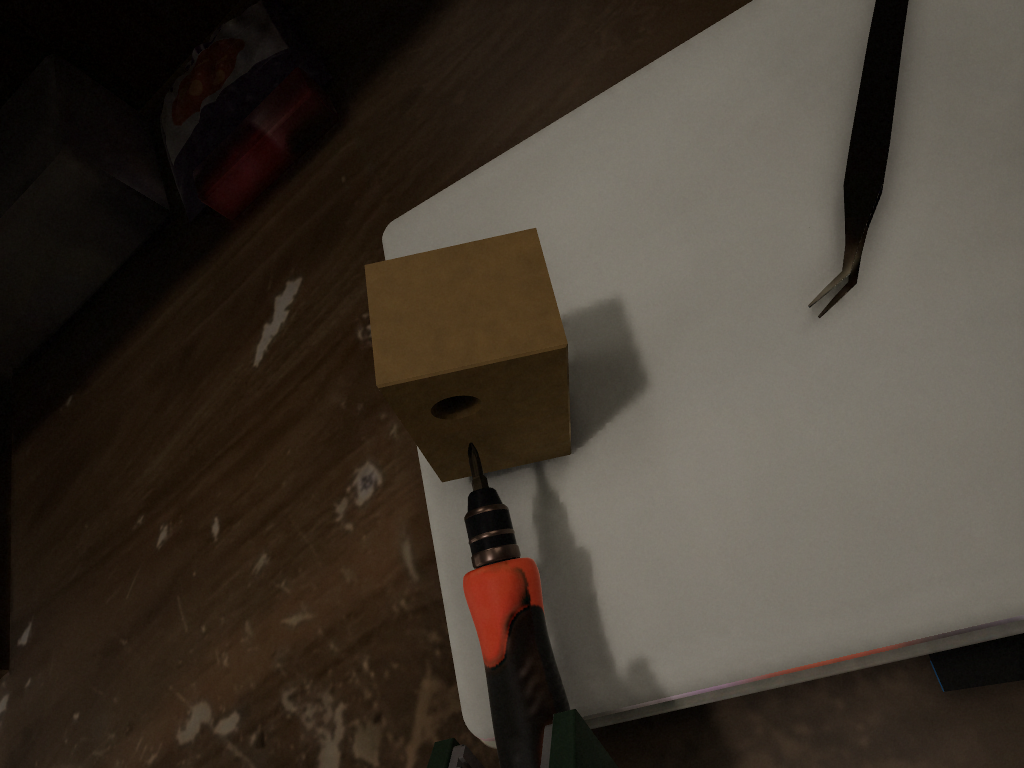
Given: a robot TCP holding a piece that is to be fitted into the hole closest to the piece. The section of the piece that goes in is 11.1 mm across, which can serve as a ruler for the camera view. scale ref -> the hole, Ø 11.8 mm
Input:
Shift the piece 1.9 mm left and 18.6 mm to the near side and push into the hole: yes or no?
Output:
No. Tilt the piece's tail end 3° left and 4° to the near side, pivoting on its leading end. Then make that move, and push it straight in.
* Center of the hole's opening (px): [456, 407]
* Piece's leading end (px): [470, 443]
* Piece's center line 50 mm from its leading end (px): [517, 652]
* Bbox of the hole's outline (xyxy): [430, 395, 482, 419]
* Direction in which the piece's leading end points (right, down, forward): [-0.23, -0.89, 0.38]
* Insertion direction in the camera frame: [-0.19, -0.87, 0.46]
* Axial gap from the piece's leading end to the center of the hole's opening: 1.4 mm
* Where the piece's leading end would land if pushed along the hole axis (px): [469, 437]
